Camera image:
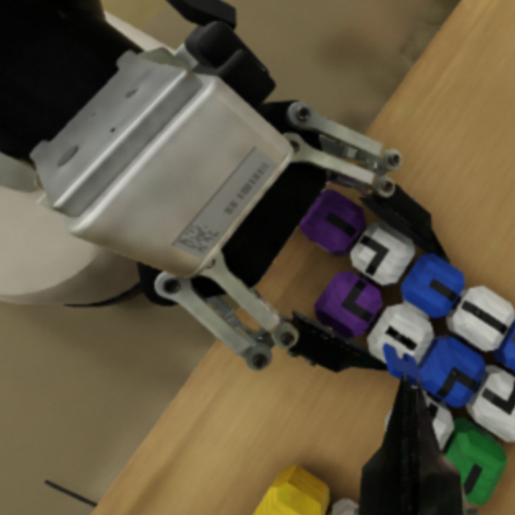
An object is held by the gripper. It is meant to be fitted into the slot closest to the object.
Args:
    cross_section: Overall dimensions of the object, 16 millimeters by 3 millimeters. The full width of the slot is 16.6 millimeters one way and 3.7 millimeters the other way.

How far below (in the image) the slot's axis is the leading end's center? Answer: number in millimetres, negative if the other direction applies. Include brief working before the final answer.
Leading end at (397, 349), slot at (401, 338)
Gap along the axis ≈ 17.0 mm
Pushed straight in, it lands at (396, 345)
Its miss has a component of 7.2 px down in the image
Scale that way ≈ 2.07 px/mm
Offset = 7.2 / 2.07 = 3.5 mm
Answer: 3.5
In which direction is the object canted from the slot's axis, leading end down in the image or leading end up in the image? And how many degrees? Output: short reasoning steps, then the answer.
Leading end at (397, 349)
20 mm back along its center line: (406, 375)
If it were straight, that would be at (399, 355)
The difference has a component of 20.9 px down in the image
At about 2.64 px/mm, that's 20.9 / 2.64 = 7.9 mm
Its back end leans asin(7.9 / 20) = 23° that way, so its leading end points up in the image
Answer: up, 23 deg
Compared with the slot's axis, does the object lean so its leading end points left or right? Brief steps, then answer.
Leading end at (397, 349)
20 mm back along its center line: (406, 375)
If it were straight, that would be at (399, 355)
The difference has a component of 7.4 px right
At about 2.52 px/mm, that's 7.4 / 2.52 = 2.9 mm
Its back end leans asin(2.9 / 20) = 8° that way, so its leading end points left
Answer: left
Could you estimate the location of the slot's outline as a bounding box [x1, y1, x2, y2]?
[385, 326, 417, 351]
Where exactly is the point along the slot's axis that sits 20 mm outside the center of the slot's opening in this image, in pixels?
(403, 342)
